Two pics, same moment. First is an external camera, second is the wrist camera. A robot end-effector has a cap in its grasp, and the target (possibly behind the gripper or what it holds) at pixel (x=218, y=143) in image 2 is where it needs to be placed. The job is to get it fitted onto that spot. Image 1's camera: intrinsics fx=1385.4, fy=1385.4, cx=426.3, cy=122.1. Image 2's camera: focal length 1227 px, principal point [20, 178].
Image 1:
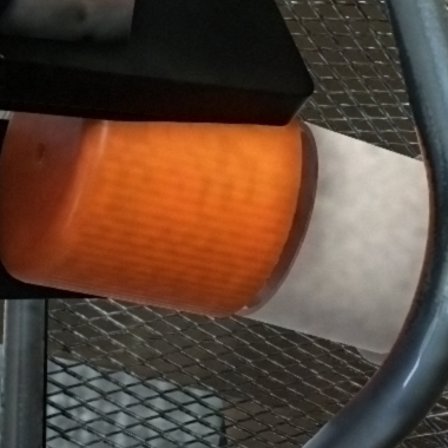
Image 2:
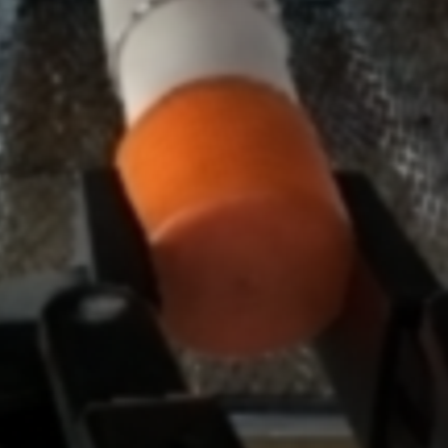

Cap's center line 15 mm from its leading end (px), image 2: [234, 233]
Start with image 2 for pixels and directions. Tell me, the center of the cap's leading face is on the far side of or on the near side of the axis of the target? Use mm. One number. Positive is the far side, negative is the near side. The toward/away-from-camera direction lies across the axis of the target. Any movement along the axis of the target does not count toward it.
0
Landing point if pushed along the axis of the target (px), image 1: [267, 207]
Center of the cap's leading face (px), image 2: [216, 165]
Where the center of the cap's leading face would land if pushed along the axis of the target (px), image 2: [212, 147]
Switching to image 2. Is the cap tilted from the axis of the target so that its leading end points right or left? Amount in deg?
1.1° left
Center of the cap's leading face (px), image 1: [239, 198]
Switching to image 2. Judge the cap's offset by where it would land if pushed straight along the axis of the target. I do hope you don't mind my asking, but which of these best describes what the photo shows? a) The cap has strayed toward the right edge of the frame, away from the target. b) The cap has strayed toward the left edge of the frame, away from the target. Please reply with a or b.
b
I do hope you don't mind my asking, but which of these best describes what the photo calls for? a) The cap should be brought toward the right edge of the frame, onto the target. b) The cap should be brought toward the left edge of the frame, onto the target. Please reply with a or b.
a
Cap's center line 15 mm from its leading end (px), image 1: [120, 171]
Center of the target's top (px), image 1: [265, 215]
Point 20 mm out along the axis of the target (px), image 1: [105, 168]
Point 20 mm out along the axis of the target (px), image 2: [243, 245]
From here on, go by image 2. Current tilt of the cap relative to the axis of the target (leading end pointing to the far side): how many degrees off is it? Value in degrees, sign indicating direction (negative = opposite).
5.6
